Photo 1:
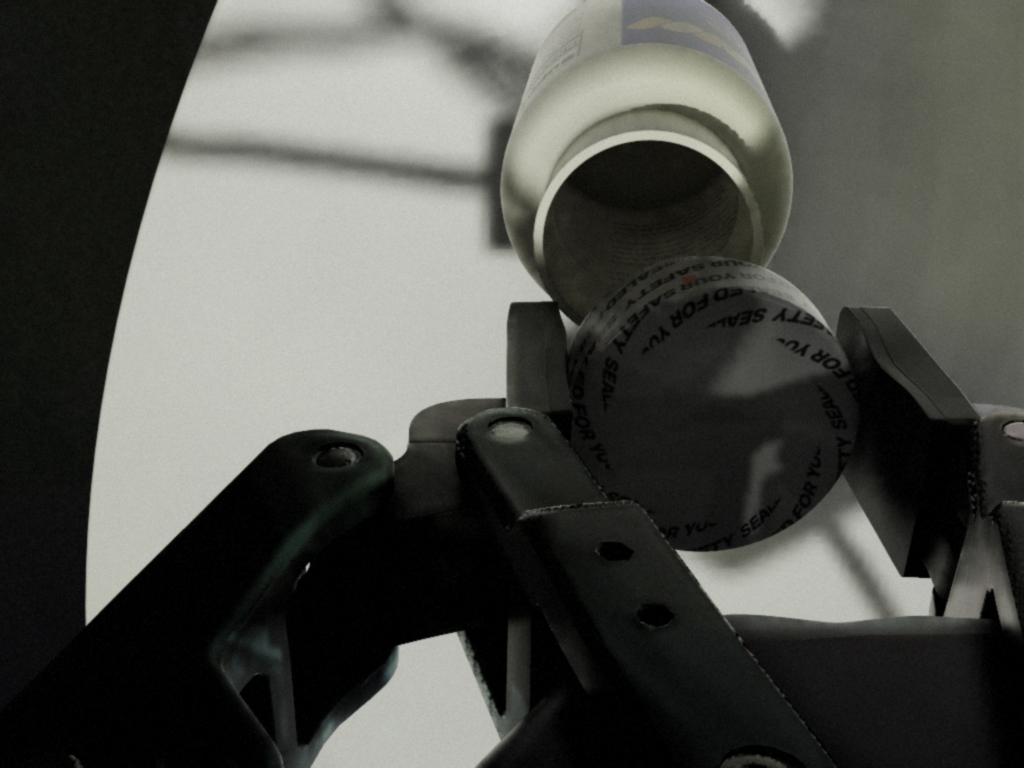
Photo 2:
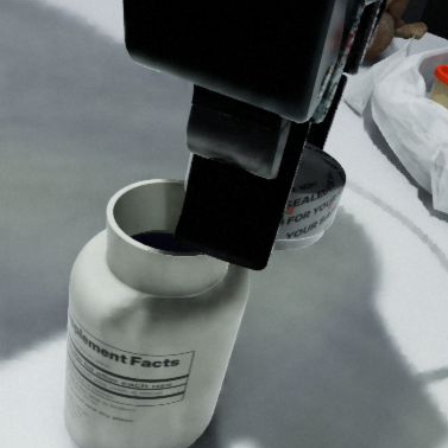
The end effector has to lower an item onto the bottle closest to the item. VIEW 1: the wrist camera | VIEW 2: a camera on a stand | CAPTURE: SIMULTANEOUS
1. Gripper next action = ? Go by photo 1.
Swing the item's back end 6 deg left, pivoting on its leading end. Move the item 5 mm left and 20 mm toward the camera. Then guide it straight on.
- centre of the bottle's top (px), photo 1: [646, 243]
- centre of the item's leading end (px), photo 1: [692, 374]
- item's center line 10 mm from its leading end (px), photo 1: [704, 404]
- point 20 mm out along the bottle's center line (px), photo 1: [649, 299]
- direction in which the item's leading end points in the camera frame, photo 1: [-0.02, -0.42, 0.91]
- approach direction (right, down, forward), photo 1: [0.08, -0.46, 0.88]
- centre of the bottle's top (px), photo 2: [177, 213]
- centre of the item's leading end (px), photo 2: [259, 212]
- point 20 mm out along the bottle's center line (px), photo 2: [190, 148]
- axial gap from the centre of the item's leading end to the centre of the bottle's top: 4 mm
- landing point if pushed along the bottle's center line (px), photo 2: [256, 222]
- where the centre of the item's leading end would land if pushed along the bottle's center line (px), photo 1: [691, 363]
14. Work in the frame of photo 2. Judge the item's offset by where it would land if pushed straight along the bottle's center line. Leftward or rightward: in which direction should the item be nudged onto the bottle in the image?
Leftward
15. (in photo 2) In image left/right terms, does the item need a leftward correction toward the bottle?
Yes
